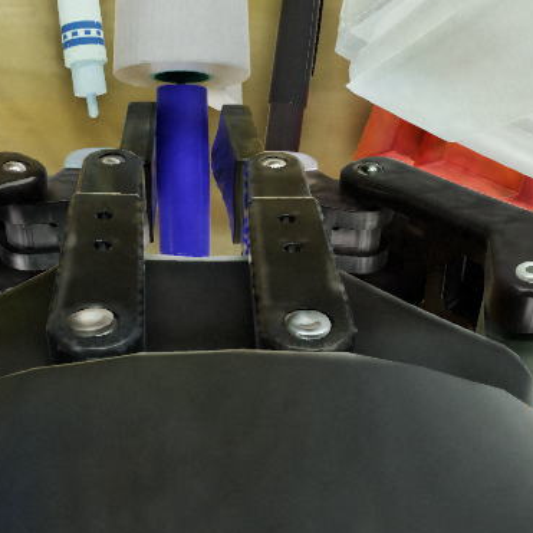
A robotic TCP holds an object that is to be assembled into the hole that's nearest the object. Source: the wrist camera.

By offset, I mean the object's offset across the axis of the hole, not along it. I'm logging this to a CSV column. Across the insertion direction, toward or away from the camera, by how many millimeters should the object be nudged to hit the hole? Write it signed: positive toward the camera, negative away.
3.4
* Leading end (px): (181, 88)
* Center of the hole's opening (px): (181, 77)
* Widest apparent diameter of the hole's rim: 56 px
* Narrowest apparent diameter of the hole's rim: 12 px
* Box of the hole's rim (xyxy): [153, 71, 209, 83]
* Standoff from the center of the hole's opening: 2.4 mm
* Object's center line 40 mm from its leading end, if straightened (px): (184, 236)
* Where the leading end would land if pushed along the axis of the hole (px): (181, 80)
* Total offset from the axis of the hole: 3.4 mm
